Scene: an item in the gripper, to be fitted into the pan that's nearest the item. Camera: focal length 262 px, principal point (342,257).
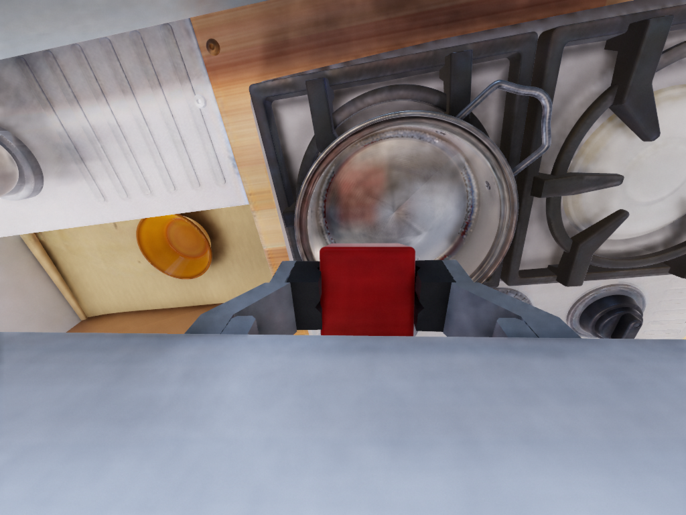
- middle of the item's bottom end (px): (364,278)
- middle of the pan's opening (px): (401,234)
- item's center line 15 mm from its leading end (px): (365,285)
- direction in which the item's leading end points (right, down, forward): [0.06, -0.09, 0.99]
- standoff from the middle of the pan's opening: 0.018 m
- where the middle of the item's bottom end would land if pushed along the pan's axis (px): (364,258)
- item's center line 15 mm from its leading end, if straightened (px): (365,300)
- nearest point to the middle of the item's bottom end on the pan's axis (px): (408,252)
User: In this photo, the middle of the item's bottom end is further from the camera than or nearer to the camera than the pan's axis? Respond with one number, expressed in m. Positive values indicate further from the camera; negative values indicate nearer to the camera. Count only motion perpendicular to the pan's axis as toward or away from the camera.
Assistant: +0.009
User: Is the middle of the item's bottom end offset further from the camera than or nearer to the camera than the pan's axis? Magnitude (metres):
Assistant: 0.009 m further
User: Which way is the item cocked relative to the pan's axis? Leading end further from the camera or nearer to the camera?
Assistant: further
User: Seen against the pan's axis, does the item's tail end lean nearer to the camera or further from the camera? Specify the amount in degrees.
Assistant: 22 deg nearer
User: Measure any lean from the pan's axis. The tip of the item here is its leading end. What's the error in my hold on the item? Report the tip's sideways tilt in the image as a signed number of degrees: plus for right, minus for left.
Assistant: -4°
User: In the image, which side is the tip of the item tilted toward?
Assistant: Left
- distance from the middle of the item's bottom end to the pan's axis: 0.021 m
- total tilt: 23 deg
